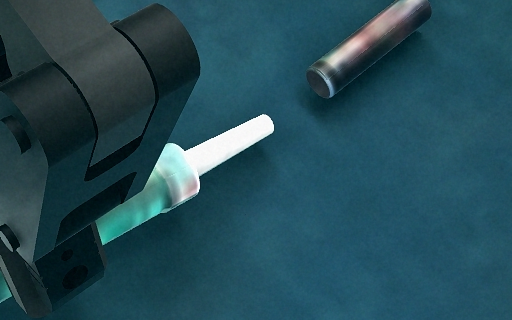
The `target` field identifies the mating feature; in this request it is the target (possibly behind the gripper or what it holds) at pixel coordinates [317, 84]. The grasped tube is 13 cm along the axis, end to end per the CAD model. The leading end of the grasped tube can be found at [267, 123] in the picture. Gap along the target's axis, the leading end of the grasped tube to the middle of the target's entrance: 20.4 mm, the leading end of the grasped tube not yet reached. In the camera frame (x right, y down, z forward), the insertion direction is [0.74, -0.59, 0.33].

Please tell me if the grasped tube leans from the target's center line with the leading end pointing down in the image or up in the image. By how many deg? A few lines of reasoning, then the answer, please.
Leading end at [267, 123]
30 mm back along its center line: [184, 168]
If it were straight, that would be at [186, 186]
The difference has a component of 15.9 px up in the image
At about 3.7 px/mm, that's 15.9 / 3.7 = 4.3 mm
Its back end leans asin(4.3 / 30) = 8° that way, so its leading end points down in the image
Final answer: down, 8°
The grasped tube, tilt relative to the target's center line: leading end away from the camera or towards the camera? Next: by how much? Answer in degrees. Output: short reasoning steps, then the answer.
If it were straight, the grasped tube would be seen about 68° from end-on
It's seen about 57° from end-on
Its back end leans 68 - 57 = 11° towards the camera, so its leading end points away from the camera
Final answer: away, 11°
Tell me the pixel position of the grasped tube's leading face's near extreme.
[272, 120]
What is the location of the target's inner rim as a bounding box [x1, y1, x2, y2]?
[306, 70, 328, 97]
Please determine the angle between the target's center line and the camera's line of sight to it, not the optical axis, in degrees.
64°
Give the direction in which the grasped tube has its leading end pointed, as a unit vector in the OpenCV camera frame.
[0.75, -0.42, 0.52]
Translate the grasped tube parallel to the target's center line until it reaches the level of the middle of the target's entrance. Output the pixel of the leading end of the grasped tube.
[318, 84]
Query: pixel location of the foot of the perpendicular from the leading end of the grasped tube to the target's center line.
[266, 123]
